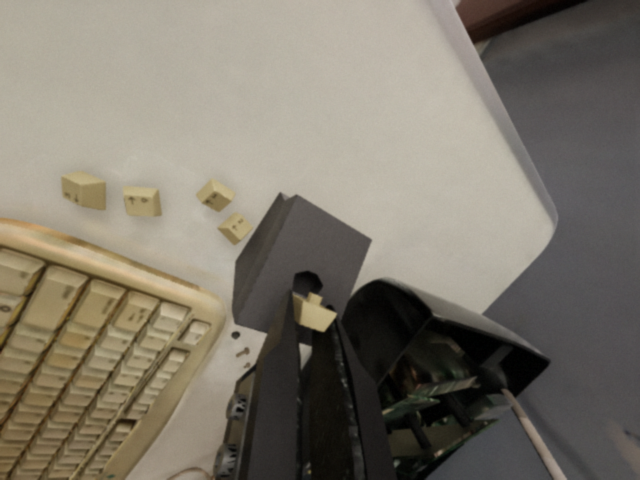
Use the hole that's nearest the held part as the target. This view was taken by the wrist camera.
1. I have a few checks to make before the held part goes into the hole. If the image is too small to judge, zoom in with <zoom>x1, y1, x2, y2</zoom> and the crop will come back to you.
<zoom>240, 240, 340, 340</zoom>
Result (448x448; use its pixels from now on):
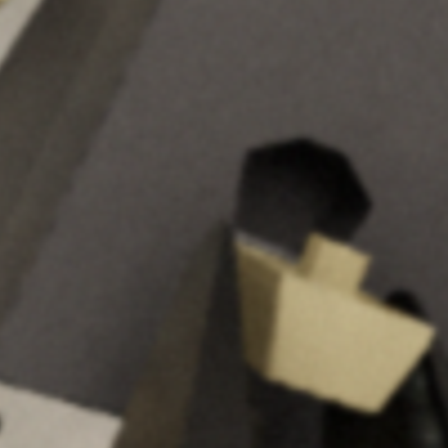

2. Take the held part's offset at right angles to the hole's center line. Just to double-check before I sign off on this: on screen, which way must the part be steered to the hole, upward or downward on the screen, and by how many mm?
Upward, 6 mm

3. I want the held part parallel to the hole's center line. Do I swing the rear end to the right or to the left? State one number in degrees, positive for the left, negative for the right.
1

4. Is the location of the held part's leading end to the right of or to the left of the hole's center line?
Left
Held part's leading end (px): (283, 285)
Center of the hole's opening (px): (302, 200)
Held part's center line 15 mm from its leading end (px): (344, 326)
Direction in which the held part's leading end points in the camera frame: [-0.44, 0.01, 0.90]
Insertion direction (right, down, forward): [-0.43, -0.01, 0.90]
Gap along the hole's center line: 14 mm
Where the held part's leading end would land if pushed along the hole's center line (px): (241, 253)
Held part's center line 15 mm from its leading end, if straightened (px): (342, 329)
